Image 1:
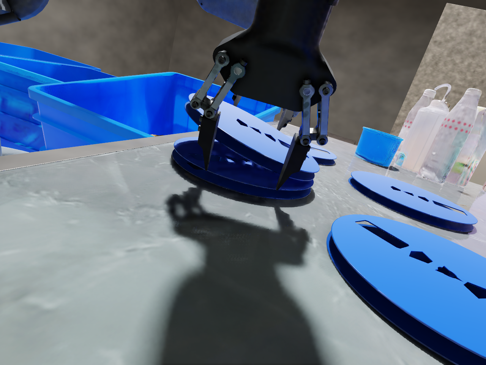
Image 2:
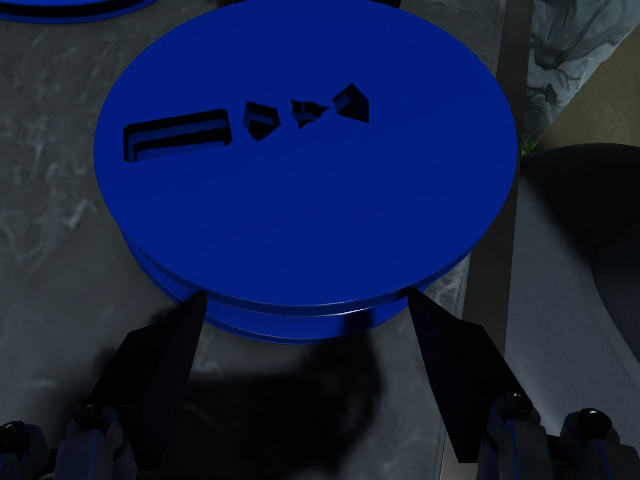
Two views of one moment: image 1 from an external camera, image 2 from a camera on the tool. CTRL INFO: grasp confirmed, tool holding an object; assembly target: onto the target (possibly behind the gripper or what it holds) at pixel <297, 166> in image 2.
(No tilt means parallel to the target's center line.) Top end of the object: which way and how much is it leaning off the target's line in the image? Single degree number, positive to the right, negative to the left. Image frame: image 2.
-14°

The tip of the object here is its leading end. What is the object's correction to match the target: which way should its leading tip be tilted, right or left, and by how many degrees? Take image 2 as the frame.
Left, 14 degrees

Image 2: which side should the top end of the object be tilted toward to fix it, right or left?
right
